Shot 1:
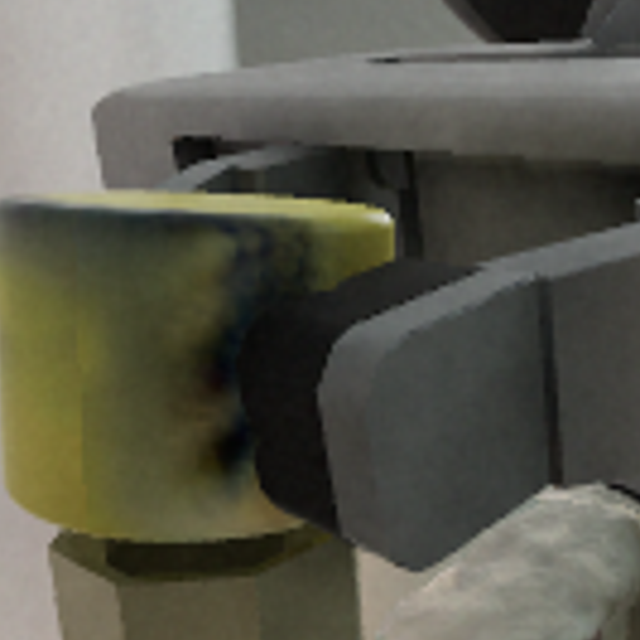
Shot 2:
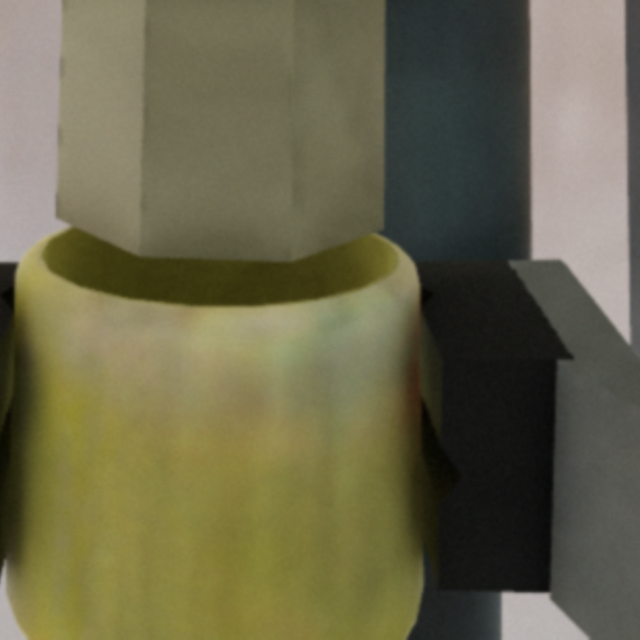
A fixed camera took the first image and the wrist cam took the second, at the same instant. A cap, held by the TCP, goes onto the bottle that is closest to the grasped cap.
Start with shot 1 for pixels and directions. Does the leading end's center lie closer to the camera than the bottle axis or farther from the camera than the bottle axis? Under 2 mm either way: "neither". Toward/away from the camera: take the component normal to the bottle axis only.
neither

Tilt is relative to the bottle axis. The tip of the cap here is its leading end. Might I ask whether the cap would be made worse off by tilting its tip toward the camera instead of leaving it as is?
Yes

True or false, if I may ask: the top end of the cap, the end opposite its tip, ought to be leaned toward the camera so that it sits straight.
True

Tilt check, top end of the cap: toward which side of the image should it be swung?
Left

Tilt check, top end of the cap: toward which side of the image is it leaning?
Right
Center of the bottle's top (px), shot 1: (212, 512)
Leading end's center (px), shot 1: (208, 473)
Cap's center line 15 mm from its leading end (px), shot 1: (205, 314)
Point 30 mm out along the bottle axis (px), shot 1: (179, 188)
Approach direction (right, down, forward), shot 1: [0.01, 0.96, 0.28]
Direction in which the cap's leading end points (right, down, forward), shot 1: [-0.05, 0.97, 0.22]
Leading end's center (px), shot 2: (217, 248)
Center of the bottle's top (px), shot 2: (221, 203)
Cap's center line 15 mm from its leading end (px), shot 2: (215, 438)
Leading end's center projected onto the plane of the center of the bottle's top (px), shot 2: (218, 203)
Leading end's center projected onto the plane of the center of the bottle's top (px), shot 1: (211, 510)

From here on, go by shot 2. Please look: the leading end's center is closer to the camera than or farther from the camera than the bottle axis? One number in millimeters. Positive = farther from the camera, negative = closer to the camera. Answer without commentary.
-0.1
